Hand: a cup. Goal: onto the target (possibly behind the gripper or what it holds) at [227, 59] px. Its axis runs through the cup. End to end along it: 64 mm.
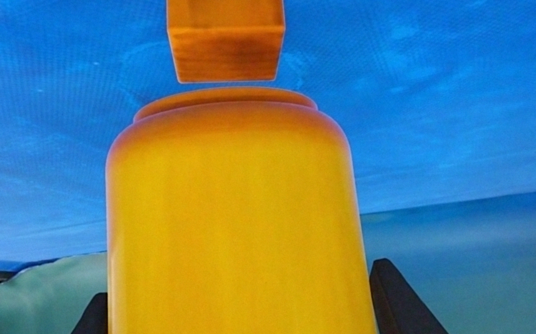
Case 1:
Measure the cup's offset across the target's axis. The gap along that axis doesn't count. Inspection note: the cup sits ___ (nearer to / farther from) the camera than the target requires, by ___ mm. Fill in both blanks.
Nearer to, 7.8 mm

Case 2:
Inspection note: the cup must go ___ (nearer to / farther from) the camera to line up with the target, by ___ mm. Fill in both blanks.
Farther from, 7.8 mm

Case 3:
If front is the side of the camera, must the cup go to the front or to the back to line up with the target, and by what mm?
To the back, 7.8 mm.

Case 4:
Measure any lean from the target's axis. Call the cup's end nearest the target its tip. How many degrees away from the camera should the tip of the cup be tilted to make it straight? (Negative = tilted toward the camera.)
7°

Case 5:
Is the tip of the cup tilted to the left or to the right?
The tip is tilted to the left.

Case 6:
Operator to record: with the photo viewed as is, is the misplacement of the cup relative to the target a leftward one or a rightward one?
Leftward

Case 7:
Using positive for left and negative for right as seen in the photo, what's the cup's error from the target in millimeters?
+0.8 mm
